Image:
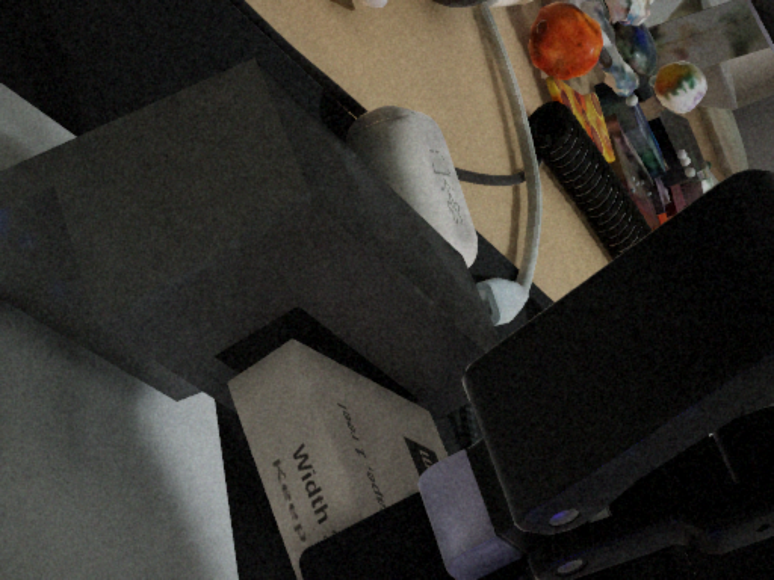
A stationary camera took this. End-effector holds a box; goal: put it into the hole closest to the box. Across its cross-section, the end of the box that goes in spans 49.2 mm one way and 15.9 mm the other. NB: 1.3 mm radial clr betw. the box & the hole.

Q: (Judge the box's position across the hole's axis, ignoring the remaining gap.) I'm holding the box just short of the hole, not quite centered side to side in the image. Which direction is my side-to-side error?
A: Rightward.
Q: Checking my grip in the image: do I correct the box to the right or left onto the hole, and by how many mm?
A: Left, 0.6 mm
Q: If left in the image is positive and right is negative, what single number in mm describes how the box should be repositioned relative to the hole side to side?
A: +0.6 mm
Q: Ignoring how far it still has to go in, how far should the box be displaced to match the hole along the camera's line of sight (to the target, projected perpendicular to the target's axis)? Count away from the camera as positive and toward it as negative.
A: -2.8 mm
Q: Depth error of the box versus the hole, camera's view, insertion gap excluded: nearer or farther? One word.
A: farther
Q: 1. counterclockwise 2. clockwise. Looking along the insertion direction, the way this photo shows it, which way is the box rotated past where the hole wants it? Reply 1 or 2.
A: 1
